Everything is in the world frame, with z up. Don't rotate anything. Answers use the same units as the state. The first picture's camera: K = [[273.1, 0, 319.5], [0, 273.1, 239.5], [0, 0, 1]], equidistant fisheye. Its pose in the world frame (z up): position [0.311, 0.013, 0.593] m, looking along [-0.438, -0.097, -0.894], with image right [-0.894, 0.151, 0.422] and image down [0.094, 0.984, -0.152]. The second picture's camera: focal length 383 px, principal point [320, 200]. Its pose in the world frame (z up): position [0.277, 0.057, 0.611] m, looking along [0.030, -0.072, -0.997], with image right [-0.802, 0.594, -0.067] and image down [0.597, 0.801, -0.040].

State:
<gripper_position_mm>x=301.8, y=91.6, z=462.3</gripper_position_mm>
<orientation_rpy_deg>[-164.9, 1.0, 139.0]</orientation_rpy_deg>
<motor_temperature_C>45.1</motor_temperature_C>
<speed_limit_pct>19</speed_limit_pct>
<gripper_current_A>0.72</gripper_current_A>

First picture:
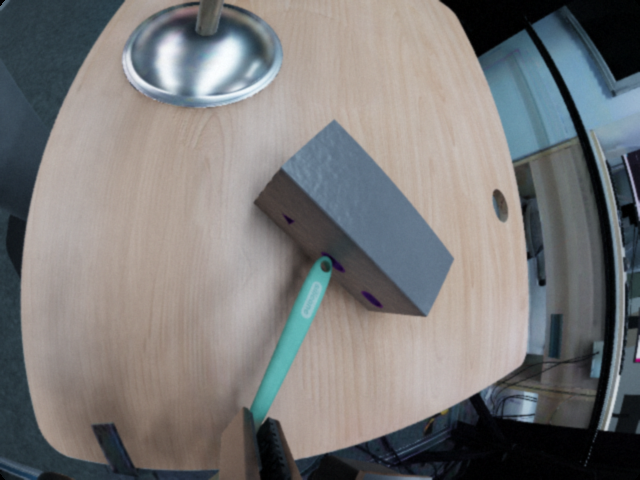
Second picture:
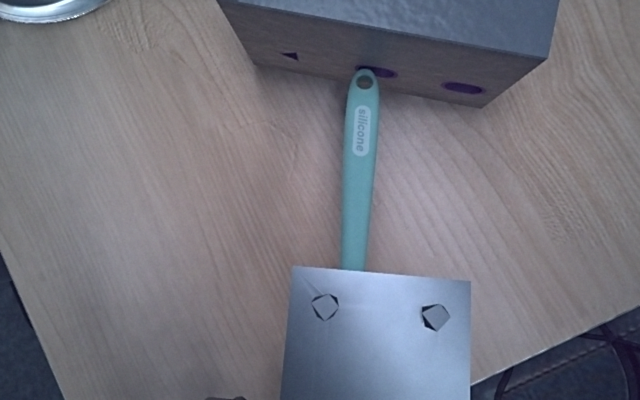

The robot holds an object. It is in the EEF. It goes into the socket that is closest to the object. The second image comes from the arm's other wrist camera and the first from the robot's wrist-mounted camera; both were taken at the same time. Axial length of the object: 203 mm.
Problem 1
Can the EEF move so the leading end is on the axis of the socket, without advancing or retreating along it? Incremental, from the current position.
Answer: x=-3.4, y=3.8, z=-0.2
